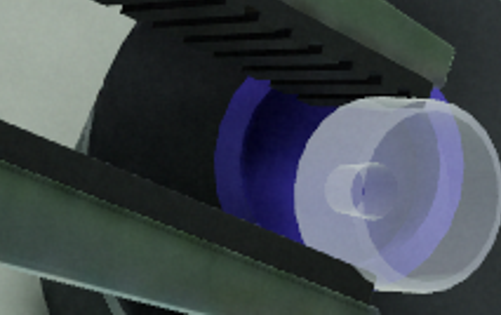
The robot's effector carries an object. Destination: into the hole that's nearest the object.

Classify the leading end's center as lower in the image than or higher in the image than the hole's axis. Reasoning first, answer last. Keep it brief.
Leading end at [344, 189], hole at [342, 162]
Gap along the axis ≈ 10.1 mm
Pushed straight in, it lands at [325, 196]
Its miss has a component of 34.8 px down in the image
Scale that way ≈ 8.6 px/mm
Offset = 34.8 / 8.6 = 4.0 mm
=> Lower
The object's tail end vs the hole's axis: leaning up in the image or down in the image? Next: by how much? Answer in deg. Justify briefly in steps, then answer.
Leading end at [344, 189]
10 mm back along its center line: [394, 192]
If it were straight, that would be at [366, 181]
The difference has a component of 10.3 px down in the image
At about 9.7 px/mm, that's 10.3 / 9.7 = 1.1 mm
Its tail end leans asin(1.1 / 10) = 6° that way, so its leading end points up in the image
=> 6° down
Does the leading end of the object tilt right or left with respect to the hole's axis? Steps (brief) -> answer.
Leading end at [344, 189]
10 mm back along its center line: [394, 192]
If it were straight, that would be at [366, 181]
The difference has a component of 30.1 px right
At about 9.18 px/mm, that's 30.1 / 9.18 = 3.3 mm
Its tail end leans asin(3.3 / 10) = 19° that way, so its leading end points left
=> Left
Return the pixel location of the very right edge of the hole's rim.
[440, 165]
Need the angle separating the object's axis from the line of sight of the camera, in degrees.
32
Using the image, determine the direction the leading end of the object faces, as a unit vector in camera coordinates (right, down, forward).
[-0.58, 0.16, 0.80]
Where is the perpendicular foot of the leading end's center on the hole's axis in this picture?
[362, 152]
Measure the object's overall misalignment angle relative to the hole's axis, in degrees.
20
